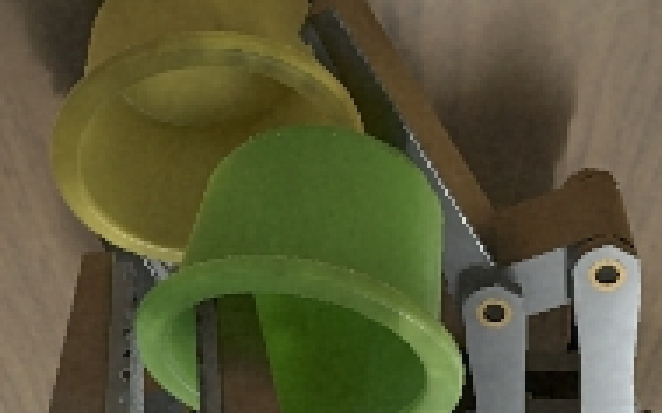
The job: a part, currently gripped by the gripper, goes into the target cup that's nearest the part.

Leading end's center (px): [325, 198]
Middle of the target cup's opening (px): [207, 169]
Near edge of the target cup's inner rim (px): [194, 69]
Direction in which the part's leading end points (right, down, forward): [0.23, -0.81, 0.54]
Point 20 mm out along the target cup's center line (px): [208, 258]
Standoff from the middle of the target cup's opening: 7 mm
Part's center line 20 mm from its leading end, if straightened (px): [335, 291]
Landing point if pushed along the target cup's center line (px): [321, 168]

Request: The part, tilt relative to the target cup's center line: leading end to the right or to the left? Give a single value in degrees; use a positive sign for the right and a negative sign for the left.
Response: 13.0

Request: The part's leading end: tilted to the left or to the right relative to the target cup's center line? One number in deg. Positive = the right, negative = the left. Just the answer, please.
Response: 13.0

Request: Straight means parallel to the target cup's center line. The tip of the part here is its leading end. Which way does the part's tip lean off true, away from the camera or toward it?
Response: Toward

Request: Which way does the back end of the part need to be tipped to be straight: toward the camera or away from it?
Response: The back end needs to be tipped toward the camera.

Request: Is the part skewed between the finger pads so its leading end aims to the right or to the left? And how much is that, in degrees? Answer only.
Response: Right, 14.4°
